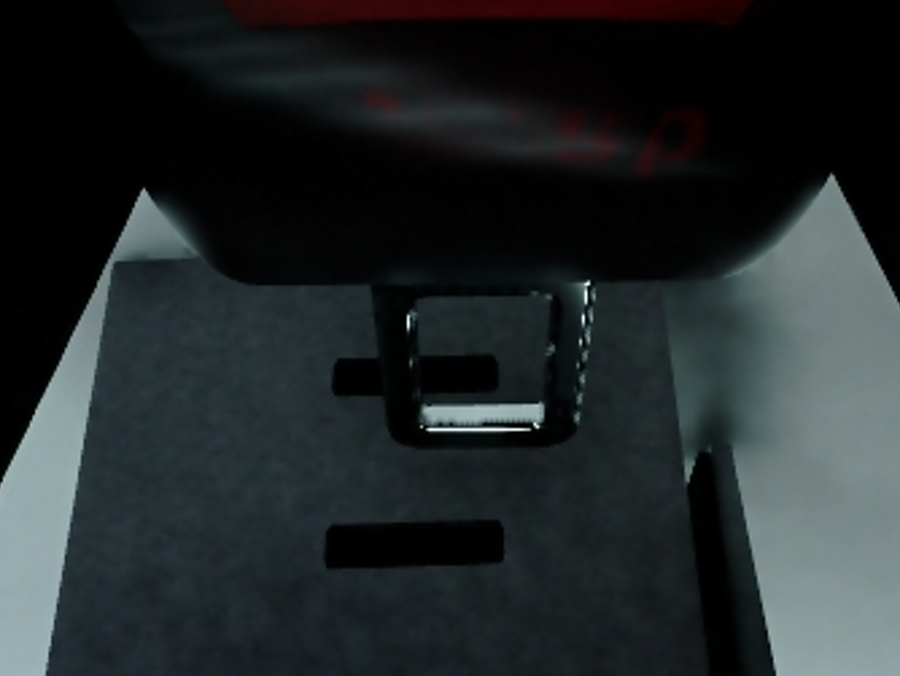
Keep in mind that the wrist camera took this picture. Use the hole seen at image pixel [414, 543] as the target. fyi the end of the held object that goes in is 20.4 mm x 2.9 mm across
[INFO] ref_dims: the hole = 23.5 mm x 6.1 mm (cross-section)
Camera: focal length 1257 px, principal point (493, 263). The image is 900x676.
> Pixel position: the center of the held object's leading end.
(482, 439)

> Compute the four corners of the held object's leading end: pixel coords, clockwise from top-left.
(399, 428), (565, 426), (566, 449), (398, 452)

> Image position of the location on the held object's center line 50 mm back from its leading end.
(483, 120)

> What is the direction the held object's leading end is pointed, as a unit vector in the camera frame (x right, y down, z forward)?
[-0.01, 0.61, 0.79]

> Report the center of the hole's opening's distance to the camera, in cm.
16.9 cm

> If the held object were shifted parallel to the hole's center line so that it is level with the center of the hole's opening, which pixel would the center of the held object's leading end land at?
(487, 546)

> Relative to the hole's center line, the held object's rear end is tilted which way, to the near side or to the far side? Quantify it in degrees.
Far side, 4°

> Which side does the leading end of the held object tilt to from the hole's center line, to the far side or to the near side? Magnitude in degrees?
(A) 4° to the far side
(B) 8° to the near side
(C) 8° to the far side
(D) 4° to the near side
D

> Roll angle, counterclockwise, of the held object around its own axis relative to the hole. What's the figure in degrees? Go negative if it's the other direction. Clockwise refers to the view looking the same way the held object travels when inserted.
0

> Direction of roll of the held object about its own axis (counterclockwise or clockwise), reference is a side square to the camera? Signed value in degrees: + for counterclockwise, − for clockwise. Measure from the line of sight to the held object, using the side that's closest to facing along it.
1

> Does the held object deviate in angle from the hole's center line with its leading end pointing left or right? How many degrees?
Left, 2°

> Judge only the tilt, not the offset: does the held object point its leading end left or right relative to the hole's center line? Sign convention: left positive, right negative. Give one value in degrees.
2

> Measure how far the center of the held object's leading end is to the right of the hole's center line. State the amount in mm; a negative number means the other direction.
9

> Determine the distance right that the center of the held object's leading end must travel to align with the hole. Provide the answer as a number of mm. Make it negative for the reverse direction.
-9

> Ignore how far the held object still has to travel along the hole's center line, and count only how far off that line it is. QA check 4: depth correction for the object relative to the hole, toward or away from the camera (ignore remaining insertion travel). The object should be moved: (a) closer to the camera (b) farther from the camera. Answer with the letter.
b
